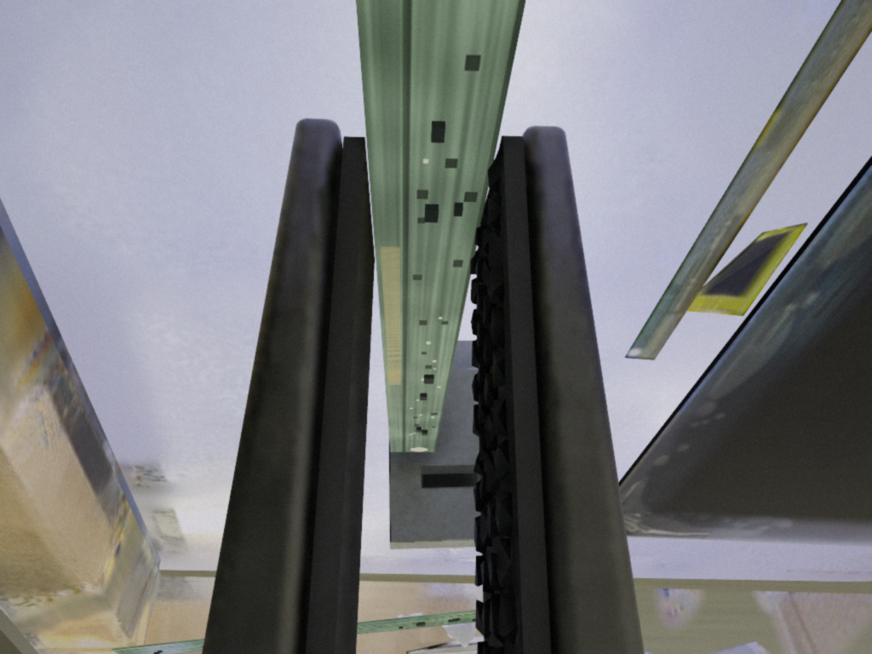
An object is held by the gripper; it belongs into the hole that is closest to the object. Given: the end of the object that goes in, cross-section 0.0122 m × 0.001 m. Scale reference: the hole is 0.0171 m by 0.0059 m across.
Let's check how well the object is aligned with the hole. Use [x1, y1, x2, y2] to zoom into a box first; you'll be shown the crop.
[260, 290, 520, 550]
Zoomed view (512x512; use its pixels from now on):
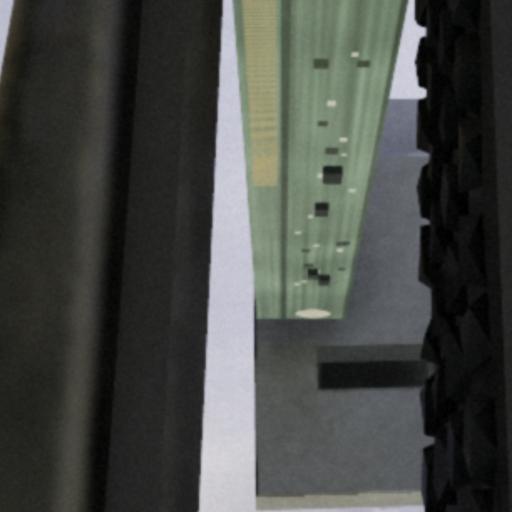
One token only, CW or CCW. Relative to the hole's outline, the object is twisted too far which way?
CW
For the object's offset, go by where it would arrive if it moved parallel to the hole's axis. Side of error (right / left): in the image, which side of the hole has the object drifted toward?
Left
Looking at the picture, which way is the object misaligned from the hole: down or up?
Up
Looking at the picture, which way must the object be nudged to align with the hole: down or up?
Down
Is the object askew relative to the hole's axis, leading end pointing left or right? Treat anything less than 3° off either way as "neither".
neither
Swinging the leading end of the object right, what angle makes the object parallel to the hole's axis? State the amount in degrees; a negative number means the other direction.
-1
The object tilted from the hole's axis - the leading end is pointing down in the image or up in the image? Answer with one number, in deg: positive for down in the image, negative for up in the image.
1
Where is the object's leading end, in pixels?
x=301, y=315
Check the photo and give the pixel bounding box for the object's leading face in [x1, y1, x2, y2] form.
[256, 311, 345, 319]
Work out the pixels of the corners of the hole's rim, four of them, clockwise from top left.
x=316, y=346, x=438, y=343, x=440, y=386, x=317, y=389
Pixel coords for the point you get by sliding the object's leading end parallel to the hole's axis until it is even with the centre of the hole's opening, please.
x=300, y=319
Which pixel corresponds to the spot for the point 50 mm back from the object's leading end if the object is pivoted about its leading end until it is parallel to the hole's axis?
x=315, y=214
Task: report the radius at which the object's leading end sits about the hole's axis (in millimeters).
13 mm
